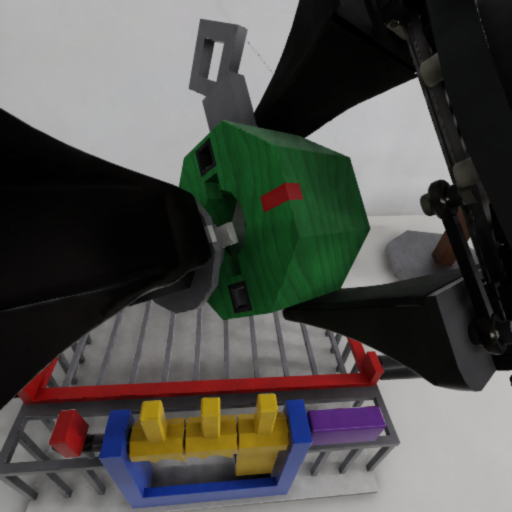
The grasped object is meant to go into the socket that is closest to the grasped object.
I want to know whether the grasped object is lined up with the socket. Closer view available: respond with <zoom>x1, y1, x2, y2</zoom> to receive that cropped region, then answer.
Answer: <zoom>70, 170, 280, 380</zoom>
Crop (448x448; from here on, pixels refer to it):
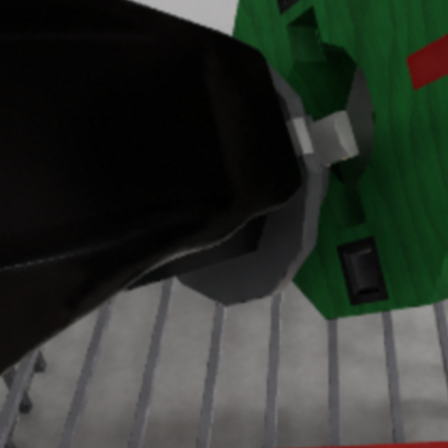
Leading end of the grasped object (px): (282, 162)
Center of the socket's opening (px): (325, 119)
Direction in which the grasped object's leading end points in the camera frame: [0.57, -0.15, 0.81]
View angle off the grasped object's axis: 45°
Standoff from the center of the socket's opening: 4.8 mm
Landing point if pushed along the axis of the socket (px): (305, 159)
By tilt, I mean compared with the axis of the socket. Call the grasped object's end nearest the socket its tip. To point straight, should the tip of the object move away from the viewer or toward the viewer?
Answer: toward
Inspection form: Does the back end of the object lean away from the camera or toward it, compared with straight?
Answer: The back end leans 12° toward the camera.
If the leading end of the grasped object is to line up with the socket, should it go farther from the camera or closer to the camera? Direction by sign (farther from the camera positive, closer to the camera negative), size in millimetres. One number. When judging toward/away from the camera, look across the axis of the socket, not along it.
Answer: -6.9
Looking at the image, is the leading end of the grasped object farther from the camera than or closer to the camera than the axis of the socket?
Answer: Farther
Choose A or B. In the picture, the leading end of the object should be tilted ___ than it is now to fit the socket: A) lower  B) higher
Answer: A
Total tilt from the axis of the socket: 12°
